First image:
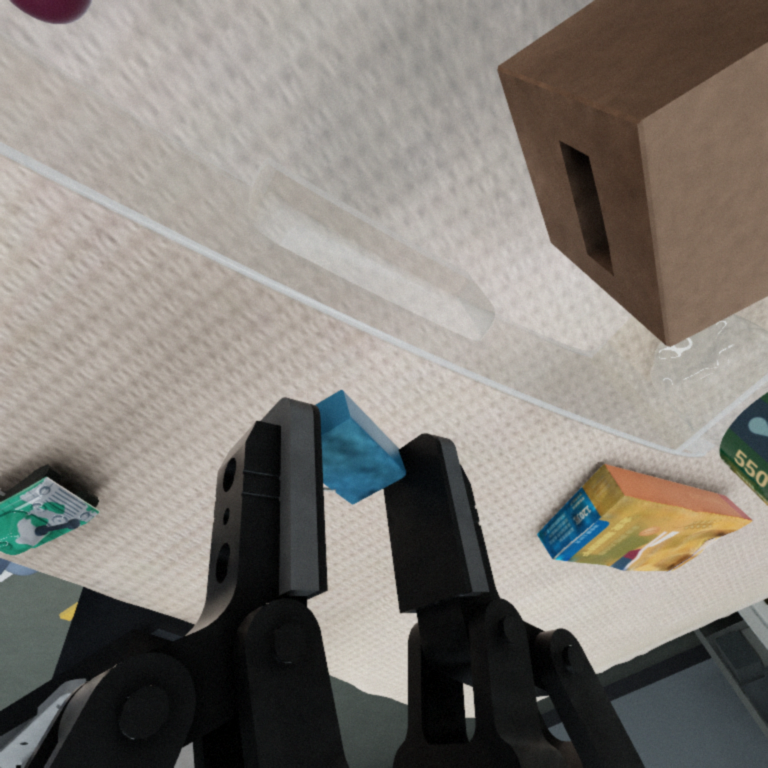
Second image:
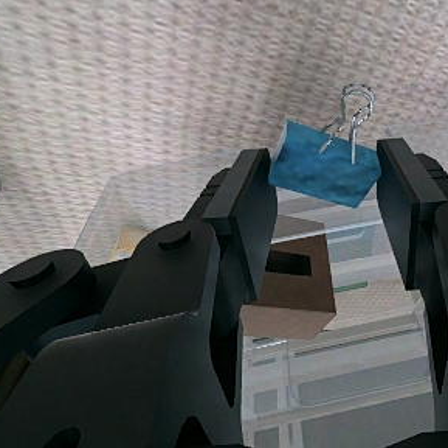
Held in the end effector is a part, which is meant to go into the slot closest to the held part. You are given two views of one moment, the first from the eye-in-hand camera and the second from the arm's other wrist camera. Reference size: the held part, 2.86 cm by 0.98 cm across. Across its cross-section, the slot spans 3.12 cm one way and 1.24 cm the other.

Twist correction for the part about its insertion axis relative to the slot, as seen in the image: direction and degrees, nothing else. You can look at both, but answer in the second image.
counterclockwise 4°

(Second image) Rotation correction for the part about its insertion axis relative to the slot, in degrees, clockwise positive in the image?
-4

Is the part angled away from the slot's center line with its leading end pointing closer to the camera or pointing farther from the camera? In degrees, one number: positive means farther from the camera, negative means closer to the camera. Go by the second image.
0

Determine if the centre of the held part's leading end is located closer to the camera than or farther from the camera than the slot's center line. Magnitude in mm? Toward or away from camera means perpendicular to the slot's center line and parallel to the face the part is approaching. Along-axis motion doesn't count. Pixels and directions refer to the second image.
20.4 mm closer

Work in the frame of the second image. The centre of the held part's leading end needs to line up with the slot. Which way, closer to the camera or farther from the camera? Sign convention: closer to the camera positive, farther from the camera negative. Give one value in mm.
-20.4

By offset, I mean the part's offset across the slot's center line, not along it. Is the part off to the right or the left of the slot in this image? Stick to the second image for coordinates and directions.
The left

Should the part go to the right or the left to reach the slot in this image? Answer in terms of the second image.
The right
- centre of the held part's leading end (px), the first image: (377, 434)
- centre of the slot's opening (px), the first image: (588, 212)
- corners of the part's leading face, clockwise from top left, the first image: (342, 388), (398, 446), (408, 475), (350, 418)
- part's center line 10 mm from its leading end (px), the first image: (342, 454)
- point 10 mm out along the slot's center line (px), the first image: (547, 237)
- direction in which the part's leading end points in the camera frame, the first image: [0.85, -0.49, -0.17]
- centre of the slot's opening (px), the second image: (281, 262)
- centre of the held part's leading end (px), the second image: (312, 187)
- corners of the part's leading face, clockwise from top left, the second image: (269, 164), (352, 189), (355, 209), (266, 184)
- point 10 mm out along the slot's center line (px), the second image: (288, 250)
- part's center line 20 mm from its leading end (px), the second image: (341, 136)
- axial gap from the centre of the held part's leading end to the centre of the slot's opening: 65.7 mm
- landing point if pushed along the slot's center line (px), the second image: (255, 292)
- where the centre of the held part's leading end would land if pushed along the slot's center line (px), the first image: (642, 288)
